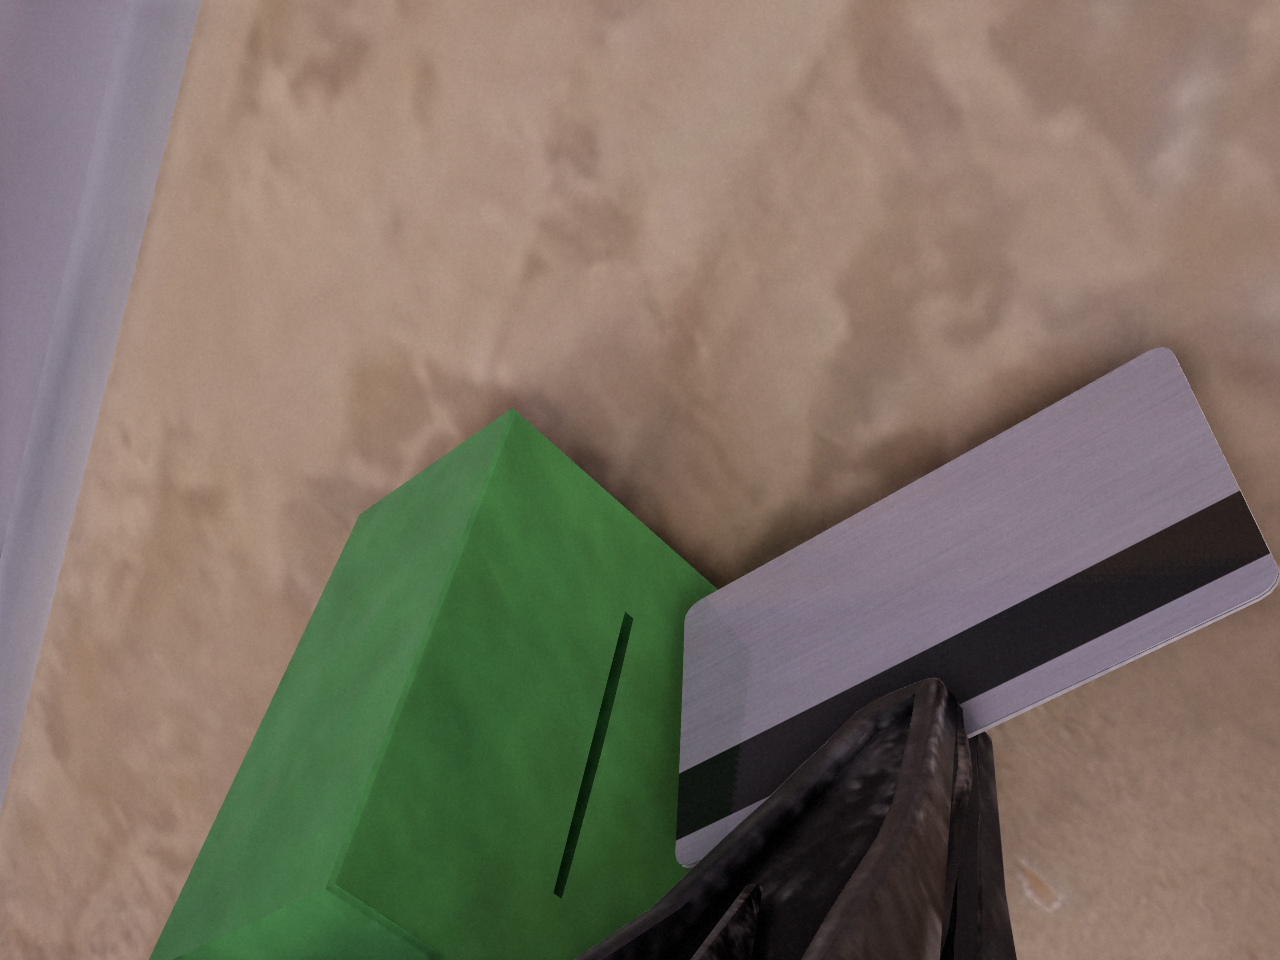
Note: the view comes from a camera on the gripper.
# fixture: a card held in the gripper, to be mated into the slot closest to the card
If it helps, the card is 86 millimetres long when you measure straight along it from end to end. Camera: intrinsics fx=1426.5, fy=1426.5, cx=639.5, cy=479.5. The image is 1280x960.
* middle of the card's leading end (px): [682, 728]
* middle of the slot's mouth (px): [597, 743]
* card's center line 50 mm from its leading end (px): [973, 577]
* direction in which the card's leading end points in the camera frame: [-0.78, 0.48, 0.40]
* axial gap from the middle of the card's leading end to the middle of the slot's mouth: 16 mm
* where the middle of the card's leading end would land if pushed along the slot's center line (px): [606, 763]

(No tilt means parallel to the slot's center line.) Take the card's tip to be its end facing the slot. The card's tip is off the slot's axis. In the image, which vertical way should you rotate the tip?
Up

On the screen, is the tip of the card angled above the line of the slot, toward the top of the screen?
No

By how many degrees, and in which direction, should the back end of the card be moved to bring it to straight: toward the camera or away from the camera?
10°, toward the camera
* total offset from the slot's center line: 3 mm
